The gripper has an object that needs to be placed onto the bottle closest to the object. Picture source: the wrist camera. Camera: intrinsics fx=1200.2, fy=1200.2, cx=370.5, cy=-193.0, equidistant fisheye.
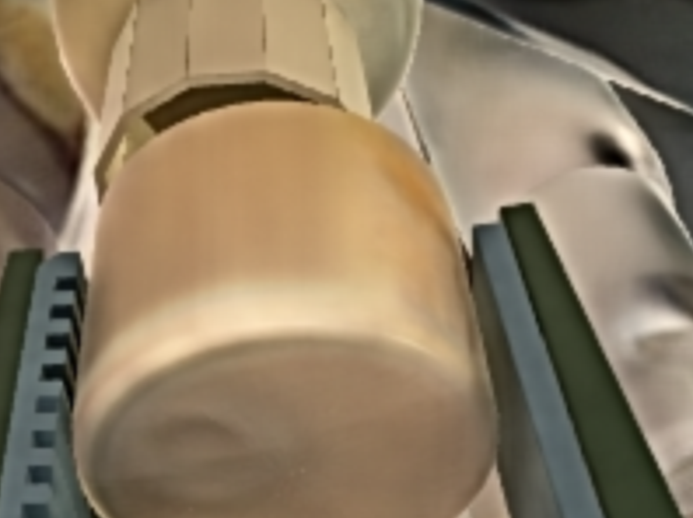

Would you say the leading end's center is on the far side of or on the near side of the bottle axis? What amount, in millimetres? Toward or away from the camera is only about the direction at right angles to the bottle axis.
far side, 1 mm
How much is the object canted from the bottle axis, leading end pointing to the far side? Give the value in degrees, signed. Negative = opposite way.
0
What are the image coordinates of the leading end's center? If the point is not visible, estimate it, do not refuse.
[276, 248]
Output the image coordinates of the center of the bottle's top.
[239, 194]
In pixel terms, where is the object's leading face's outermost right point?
[455, 237]
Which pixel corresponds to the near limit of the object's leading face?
[270, 97]
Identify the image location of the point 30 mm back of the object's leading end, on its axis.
[292, 452]
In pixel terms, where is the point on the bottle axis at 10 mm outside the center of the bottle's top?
[240, 248]
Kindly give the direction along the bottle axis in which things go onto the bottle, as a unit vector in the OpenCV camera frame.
[-0.11, -0.31, 0.94]
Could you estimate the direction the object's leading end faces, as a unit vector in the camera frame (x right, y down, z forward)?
[-0.11, -0.32, 0.94]
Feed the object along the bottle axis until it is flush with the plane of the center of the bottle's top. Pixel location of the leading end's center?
[272, 197]
